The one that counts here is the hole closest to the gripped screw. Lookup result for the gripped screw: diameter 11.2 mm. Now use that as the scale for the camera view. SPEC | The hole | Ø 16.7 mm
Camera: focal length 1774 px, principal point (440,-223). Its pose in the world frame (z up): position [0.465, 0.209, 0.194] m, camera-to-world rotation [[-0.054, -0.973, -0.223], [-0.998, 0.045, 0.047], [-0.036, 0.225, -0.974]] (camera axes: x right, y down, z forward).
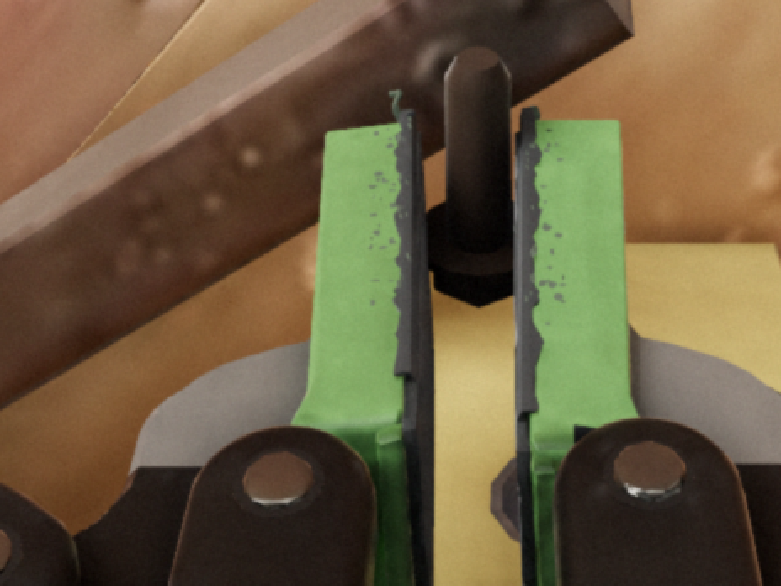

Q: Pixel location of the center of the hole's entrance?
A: (591,497)
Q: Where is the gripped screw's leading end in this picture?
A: (479,276)
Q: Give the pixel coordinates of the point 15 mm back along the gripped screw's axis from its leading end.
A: (478,133)
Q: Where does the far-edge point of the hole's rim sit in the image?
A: (587,444)
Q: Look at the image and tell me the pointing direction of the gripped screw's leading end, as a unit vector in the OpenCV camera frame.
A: [0.02, 0.91, 0.40]
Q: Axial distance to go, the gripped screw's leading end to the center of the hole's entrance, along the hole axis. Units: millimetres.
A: 23.6 mm
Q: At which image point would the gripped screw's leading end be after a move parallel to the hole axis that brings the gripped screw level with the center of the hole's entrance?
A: (485,512)
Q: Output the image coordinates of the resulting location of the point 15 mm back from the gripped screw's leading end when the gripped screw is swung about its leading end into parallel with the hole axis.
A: (476,117)
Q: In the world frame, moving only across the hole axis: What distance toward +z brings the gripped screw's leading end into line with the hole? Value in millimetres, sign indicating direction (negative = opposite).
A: -2.2
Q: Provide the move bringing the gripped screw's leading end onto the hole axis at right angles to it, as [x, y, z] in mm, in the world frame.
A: [-0.3, -9.7, -2.2]
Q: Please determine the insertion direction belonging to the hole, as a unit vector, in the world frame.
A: [-1.00, 0.03, 0.00]
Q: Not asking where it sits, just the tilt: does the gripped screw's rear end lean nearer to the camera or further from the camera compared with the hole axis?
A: nearer
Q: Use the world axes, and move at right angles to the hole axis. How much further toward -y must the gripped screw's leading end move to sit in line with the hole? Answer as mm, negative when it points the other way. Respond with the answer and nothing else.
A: 9.7
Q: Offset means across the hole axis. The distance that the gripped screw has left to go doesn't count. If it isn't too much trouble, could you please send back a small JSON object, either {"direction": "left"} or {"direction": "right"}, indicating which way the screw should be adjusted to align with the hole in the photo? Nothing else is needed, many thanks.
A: {"direction": "right"}
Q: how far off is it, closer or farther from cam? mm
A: closer, 2.3 mm
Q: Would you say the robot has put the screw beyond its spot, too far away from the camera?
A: No
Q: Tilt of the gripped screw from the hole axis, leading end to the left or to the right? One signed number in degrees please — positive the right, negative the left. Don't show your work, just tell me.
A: -0.9
